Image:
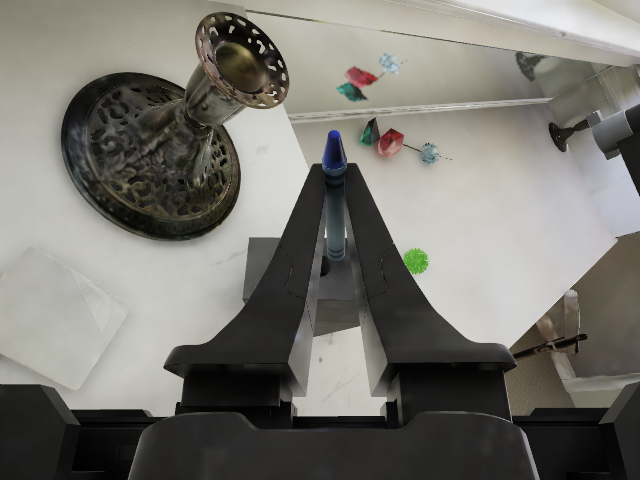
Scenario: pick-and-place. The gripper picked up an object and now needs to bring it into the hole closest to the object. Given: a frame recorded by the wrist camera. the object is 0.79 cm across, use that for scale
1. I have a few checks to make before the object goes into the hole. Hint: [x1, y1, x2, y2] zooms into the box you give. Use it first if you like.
[270, 200, 370, 300]
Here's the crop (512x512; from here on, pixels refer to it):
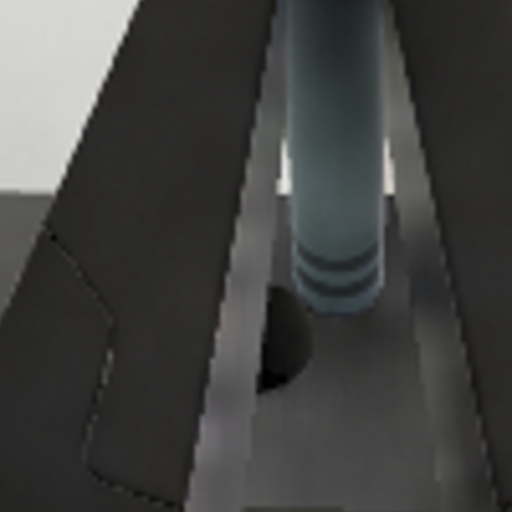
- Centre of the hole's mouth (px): [253, 336]
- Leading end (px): [339, 284]
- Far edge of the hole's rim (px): [250, 281]
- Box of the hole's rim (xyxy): [192, 281, 314, 393]
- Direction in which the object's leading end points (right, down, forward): [0.04, 0.45, 0.89]
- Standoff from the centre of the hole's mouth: 5.2 mm
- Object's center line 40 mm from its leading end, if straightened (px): [332, 57]
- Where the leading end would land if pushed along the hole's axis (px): [339, 308]
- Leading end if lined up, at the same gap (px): [251, 313]
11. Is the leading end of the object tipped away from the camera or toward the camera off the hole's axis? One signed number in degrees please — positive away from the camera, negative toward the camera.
0
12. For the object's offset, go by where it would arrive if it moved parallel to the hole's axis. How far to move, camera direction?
2.2 mm toward the camera.
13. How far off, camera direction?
2.2 mm too far from the camera.
